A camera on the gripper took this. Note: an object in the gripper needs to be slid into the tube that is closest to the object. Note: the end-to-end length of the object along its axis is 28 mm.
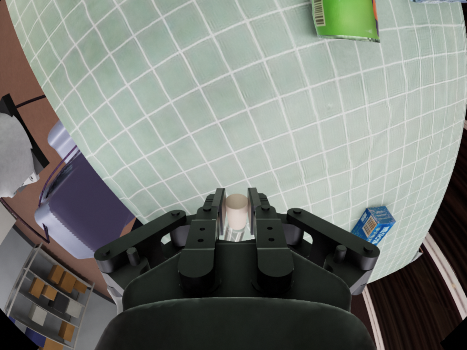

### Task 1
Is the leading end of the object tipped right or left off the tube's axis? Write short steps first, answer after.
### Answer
Leading end at (237, 223)
20 mm back along its center line: (236, 207)
If it were straight, that would be at (241, 208)
The difference has a component of 4.3 px left
At about 1.22 px/mm, that's 4.3 / 1.22 = 3.5 mm
Its rear end leans asin(3.5 / 20) = 10° that way, so its leading end points right
=> right
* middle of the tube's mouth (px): (236, 224)
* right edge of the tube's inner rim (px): (246, 226)
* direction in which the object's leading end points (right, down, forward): [0.03, 0.81, 0.59]
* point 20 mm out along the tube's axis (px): (240, 209)
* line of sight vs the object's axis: 40°
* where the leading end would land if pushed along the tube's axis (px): (236, 225)
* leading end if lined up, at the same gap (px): (237, 222)
